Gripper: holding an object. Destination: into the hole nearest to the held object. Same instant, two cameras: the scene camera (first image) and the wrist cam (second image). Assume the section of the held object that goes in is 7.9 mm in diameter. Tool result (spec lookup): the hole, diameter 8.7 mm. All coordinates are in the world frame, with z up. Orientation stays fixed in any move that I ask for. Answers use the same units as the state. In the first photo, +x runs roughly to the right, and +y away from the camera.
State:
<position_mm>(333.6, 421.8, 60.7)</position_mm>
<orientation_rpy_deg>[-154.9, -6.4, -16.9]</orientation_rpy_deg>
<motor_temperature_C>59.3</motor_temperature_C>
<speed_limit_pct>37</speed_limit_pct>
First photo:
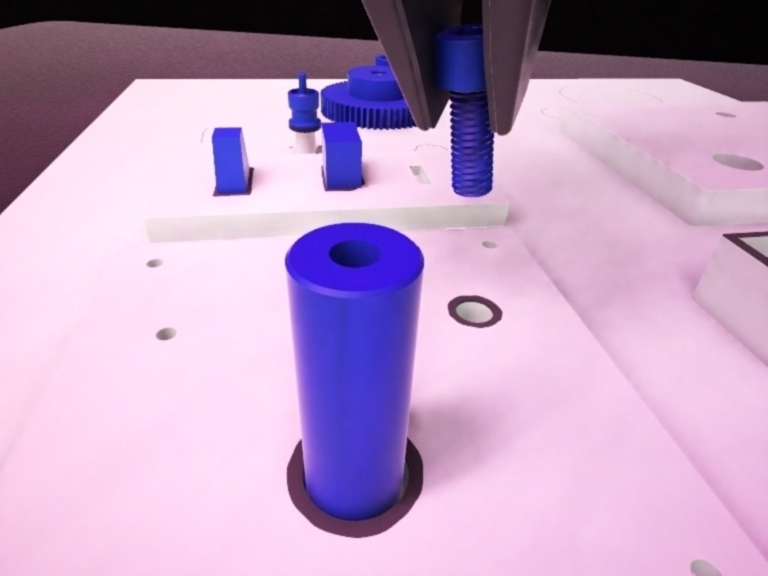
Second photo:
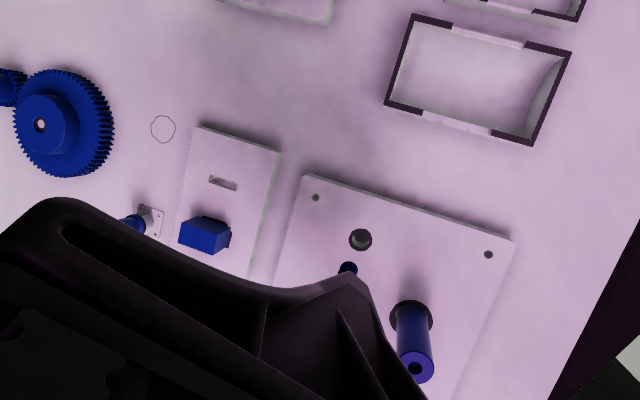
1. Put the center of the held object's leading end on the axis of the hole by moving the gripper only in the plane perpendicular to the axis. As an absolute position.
(338.4, 422.9, 60.7)
